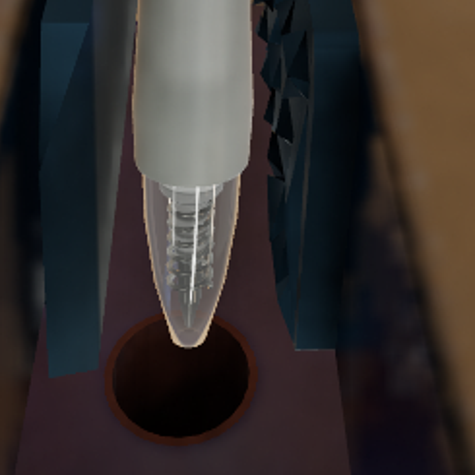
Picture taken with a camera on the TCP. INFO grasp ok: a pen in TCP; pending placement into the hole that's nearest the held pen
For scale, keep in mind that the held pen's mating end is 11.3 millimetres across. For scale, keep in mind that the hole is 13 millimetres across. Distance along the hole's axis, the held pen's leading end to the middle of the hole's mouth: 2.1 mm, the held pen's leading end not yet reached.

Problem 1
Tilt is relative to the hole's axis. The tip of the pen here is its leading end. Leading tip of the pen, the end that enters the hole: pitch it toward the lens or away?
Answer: Away
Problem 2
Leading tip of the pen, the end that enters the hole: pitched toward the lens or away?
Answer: Toward the lens
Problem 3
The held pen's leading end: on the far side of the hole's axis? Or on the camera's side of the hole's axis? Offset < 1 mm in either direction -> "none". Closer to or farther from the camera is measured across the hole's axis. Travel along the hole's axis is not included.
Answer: Far side
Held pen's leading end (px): (188, 336)
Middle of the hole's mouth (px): (181, 373)
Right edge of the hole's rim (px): (249, 371)
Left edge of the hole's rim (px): (111, 375)
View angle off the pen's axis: 56°
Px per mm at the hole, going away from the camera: 9.3
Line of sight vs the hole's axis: 41°
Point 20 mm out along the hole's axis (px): (182, 199)
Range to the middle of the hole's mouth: 11.5 cm
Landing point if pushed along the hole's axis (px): (188, 353)
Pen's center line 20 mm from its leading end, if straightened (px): (190, 163)
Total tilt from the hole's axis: 13°
